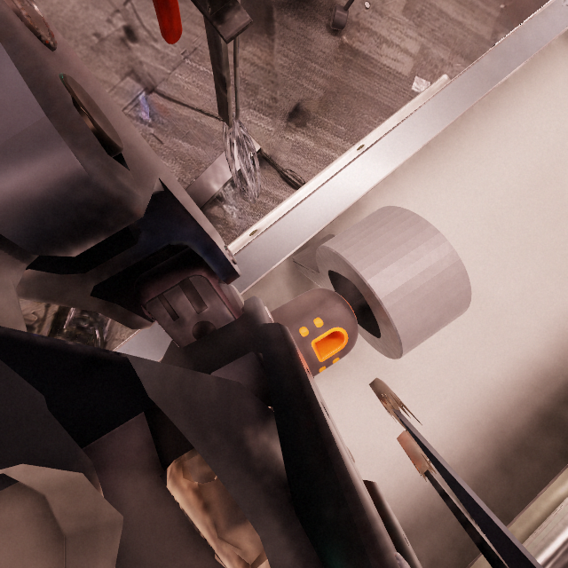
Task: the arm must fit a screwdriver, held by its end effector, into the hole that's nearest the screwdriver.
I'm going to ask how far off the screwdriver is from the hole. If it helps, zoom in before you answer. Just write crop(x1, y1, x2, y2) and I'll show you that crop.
crop(270, 230, 410, 370)
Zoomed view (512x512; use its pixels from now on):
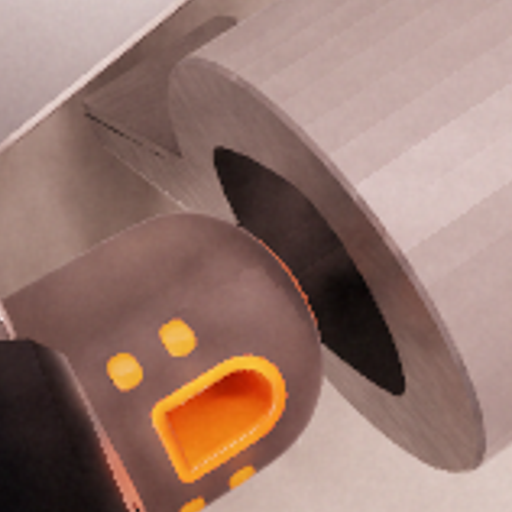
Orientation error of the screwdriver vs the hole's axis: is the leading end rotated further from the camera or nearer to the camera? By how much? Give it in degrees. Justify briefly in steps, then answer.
If it were straight, the screwdriver would be seen about 76° from end-on
It's seen about 69° from end-on
Its back end leans 76 - 69 = 7° nearer to the camera, so its leading end points further from the camera
So: 7 deg further
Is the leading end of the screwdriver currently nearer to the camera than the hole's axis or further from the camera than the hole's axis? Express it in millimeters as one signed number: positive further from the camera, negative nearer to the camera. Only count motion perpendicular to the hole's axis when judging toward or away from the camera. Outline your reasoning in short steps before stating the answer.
Leading end at [285, 285], hole at [302, 267]
Gap along the axis ≈ 3.8 mm
Pushed straight in, it lands at [311, 267]
Its miss has a component of 6.8 px nearer to the camera
Scale that way ≈ 2.2 px/mm
Offset = 6.8 / 2.2 = 3.1 mm
So: -3.1
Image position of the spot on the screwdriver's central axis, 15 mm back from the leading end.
[184, 349]
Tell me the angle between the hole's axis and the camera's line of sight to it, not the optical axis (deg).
75
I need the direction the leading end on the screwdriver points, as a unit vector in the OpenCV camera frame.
[0.85, -0.49, 0.21]
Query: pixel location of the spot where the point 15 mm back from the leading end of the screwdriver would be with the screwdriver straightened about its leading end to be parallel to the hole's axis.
[183, 353]
